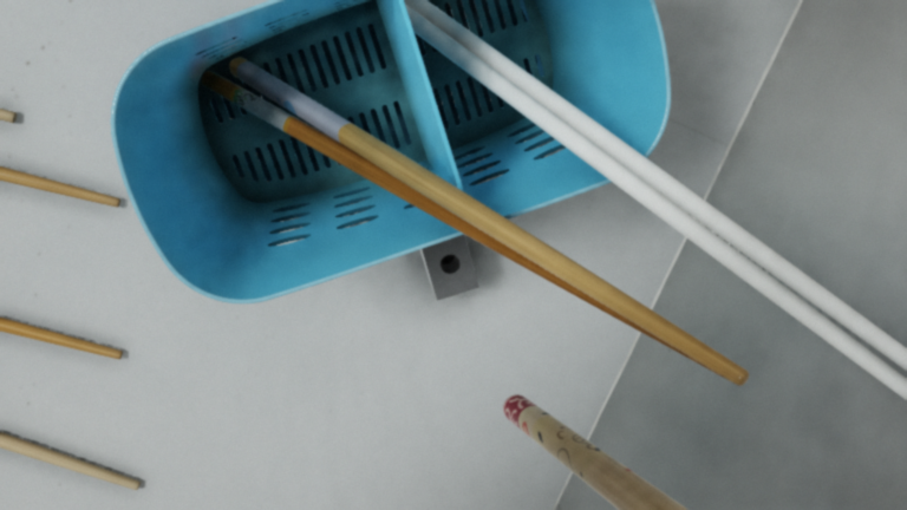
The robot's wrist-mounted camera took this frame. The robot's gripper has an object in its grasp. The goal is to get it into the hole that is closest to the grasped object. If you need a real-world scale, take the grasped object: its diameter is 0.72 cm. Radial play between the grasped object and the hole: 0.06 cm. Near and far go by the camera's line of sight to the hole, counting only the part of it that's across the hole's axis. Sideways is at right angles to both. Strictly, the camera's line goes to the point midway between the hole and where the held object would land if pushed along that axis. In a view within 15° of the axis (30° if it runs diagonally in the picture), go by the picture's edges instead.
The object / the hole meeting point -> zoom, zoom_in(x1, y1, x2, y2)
zoom_in(270, 170, 610, 510)
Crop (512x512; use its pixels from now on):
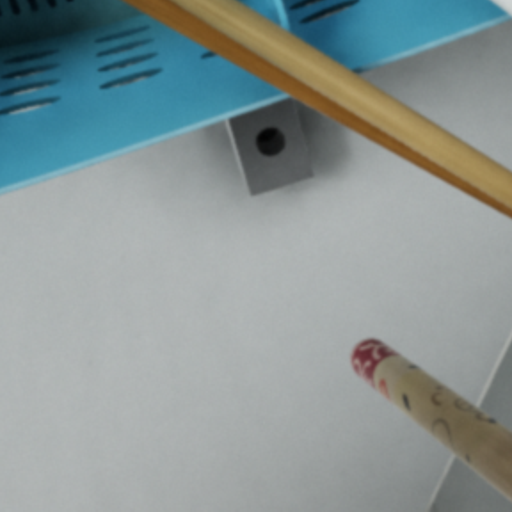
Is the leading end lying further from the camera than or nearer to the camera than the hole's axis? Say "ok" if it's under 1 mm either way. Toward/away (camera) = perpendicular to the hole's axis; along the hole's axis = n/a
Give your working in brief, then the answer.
Leading end at (368, 357), hole at (270, 141)
Gap along the axis ≈ 156.2 mm
Pushed straight in, it lands at (259, 137)
Its miss has a component of 8.6 px nearer to the camera
Scale that way ≈ 3.33 px/mm
Offset = 8.6 / 3.33 = 2.6 mm
=> Nearer
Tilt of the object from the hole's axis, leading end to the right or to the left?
Left
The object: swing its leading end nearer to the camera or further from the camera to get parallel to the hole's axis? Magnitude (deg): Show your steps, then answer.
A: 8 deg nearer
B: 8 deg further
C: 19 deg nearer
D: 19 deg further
Leading end at (368, 357)
50 mm back along its center line: (466, 430)
If it were straight, that would be at (438, 499)
The difference has a component of 43.7 px nearer to the camera
At about 6.2 px/mm, that's 43.7 / 6.2 = 7.0 mm
Its tail end leans asin(7.0 / 50) = 8° that way, so its leading end points further from the camera
=> A
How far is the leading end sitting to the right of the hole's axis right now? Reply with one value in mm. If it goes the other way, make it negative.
-2.3
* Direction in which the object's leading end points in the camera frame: [-0.21, -0.05, 0.98]
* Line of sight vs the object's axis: 20 deg
